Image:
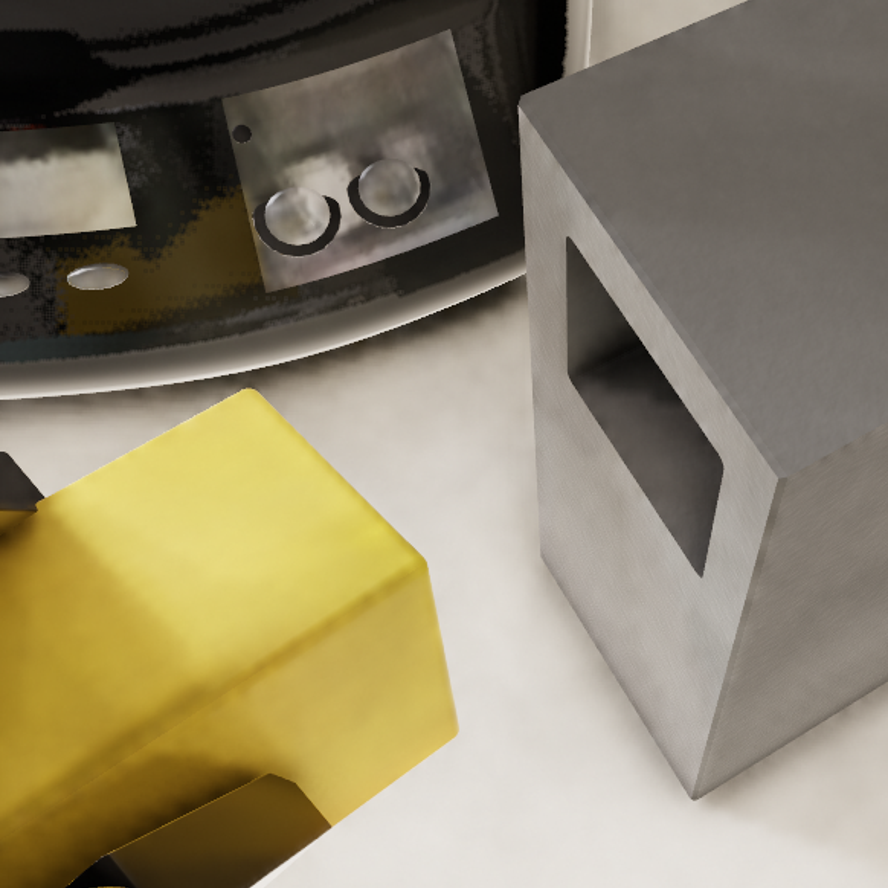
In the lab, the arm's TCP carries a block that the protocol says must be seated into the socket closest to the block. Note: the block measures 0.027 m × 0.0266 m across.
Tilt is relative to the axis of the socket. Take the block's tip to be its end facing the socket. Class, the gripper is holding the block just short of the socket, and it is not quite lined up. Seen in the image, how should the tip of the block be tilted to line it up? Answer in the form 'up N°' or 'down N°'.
down 5.3°
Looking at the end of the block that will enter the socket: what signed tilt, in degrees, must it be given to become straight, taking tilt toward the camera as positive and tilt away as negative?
10.3°
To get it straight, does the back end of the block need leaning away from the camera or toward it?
Away from the camera
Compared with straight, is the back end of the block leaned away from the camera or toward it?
Toward the camera
